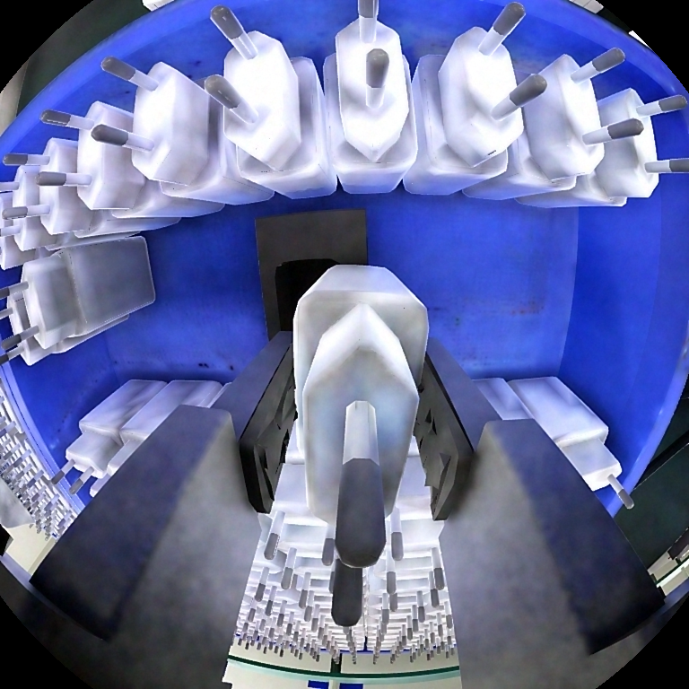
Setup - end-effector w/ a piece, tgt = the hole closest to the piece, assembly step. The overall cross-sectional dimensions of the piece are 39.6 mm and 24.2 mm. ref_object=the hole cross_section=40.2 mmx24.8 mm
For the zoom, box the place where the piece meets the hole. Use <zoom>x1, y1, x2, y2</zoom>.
<zoom>180, 130, 610, 560</zoom>
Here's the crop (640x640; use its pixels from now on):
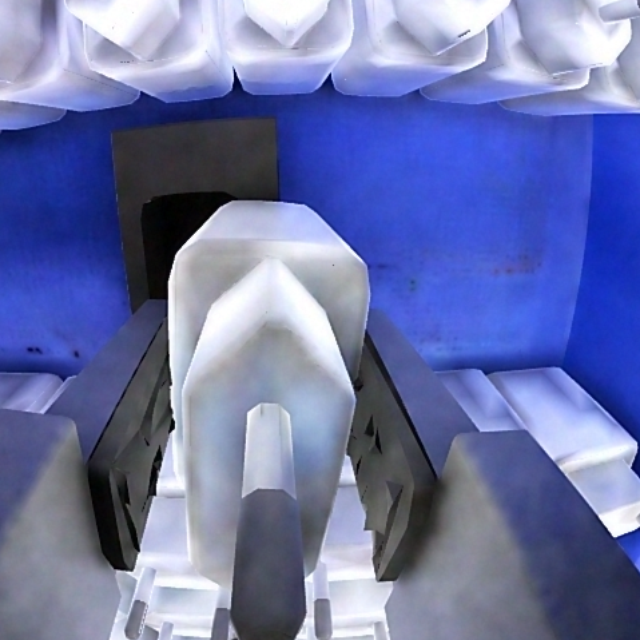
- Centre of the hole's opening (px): [194, 273]
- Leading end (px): [263, 282]
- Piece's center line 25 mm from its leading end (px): [263, 317]
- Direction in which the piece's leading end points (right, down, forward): [0.04, -0.35, 0.94]
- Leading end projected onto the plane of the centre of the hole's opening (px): [263, 281]
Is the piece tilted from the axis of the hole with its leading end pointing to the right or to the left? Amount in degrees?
1° left
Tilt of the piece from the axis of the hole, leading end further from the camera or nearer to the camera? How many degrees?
1° further
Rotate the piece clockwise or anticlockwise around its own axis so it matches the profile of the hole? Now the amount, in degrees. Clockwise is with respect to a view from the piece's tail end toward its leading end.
6° anticlockwise
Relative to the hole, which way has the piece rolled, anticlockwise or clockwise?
Clockwise
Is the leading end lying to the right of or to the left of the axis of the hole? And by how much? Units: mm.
16.7 mm right
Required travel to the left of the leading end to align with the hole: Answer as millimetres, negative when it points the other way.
16.7
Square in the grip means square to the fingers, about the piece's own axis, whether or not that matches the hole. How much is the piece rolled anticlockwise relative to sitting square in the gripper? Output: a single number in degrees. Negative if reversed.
-1
